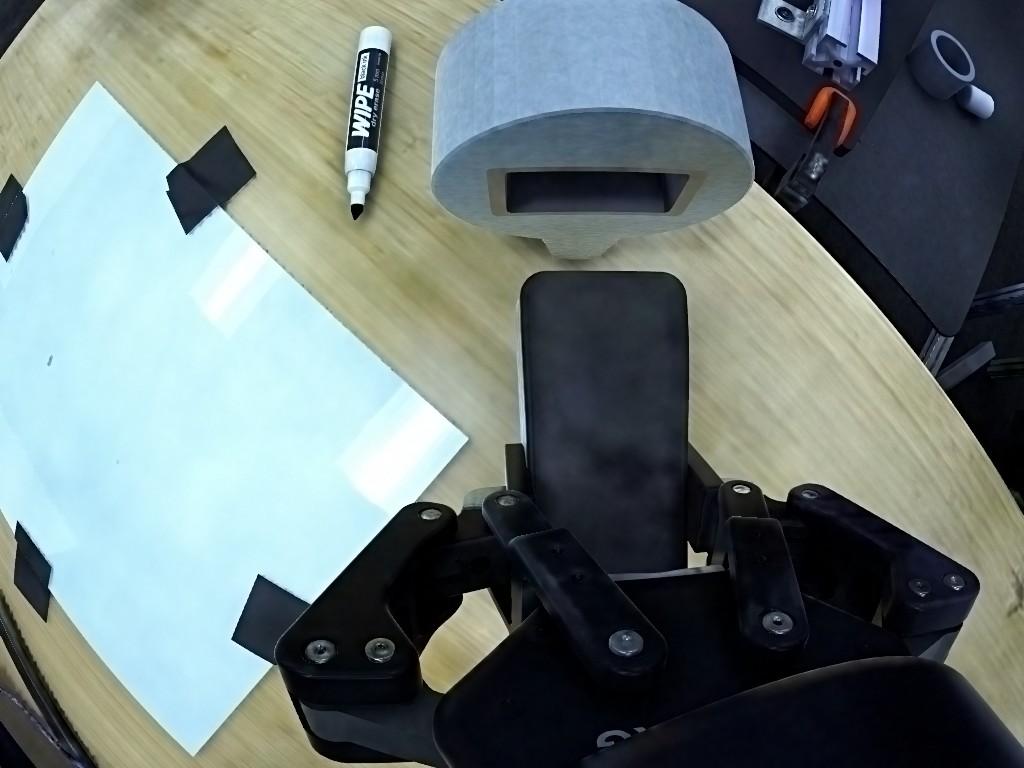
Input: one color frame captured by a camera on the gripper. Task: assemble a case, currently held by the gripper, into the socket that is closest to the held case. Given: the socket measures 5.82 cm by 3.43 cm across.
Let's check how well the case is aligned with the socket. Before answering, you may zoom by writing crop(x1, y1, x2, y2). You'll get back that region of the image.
crop(220, 80, 850, 710)
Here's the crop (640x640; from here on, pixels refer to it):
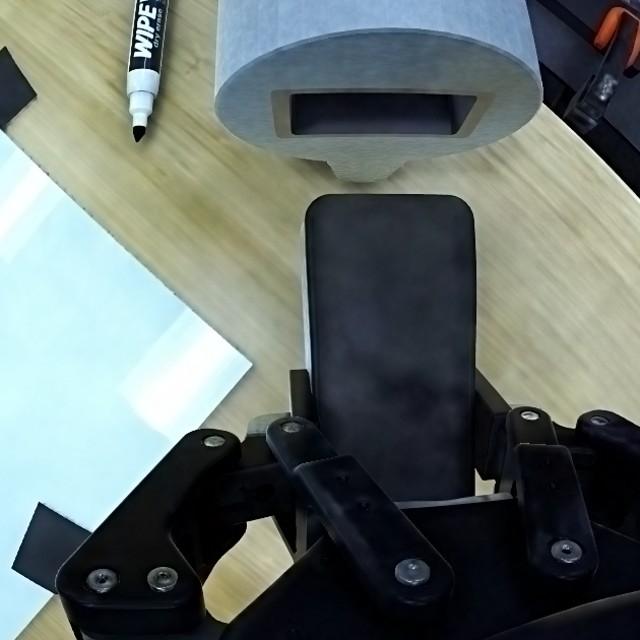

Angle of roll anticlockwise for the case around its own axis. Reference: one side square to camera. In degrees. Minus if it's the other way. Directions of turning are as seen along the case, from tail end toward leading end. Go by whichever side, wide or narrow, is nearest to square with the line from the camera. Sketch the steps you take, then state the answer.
Across its leading end, its midline runs from (313, 201) to (450, 203)
Square to the camera, that would run from (314, 205) to (452, 200)
So it's rolled about 10° clockwise
So: -10

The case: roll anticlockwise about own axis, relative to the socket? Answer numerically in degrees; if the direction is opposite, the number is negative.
-3

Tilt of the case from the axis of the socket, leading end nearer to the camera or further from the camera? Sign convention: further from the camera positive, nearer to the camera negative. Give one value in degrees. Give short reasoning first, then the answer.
If it were straight, the case would be seen about 77° from end-on
It's seen about 75° from end-on
Its tail end leans 77 - 75 = 2° nearer to the camera, so its leading end points further from the camera
So: 2

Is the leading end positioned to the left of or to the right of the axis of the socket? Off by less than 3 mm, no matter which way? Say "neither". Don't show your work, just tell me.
neither

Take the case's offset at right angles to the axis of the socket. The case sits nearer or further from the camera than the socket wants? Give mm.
Further, 6.1 mm.

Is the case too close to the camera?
No.
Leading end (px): (383, 202)
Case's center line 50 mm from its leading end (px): (388, 360)
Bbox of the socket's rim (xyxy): [285, 94, 482, 135]
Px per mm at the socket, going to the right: 3.1
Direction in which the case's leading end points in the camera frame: [-0.01, -1.00, 0.07]
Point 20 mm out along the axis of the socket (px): (383, 174)
